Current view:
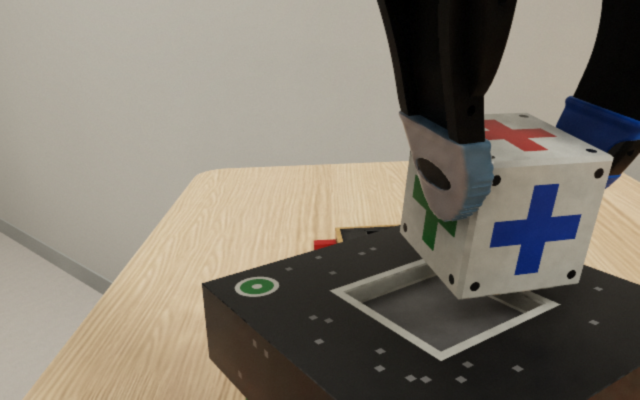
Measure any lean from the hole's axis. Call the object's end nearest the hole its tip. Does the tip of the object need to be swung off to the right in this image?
Yes.

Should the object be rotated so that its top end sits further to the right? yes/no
no

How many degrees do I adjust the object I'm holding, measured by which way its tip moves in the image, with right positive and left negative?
6°

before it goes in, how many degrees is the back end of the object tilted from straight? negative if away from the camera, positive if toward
+5°

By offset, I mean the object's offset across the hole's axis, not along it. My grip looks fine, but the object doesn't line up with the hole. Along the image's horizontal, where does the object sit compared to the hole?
To the right of it.

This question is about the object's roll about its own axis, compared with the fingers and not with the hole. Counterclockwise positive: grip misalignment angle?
-9°

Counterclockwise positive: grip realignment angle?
+9°

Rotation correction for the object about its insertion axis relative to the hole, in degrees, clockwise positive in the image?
-17

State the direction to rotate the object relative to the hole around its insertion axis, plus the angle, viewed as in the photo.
counterclockwise, 17°

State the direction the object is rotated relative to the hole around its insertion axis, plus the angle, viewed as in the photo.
clockwise, 17°

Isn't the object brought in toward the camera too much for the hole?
No

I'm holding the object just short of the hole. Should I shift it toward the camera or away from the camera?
I should shift it toward the camera.
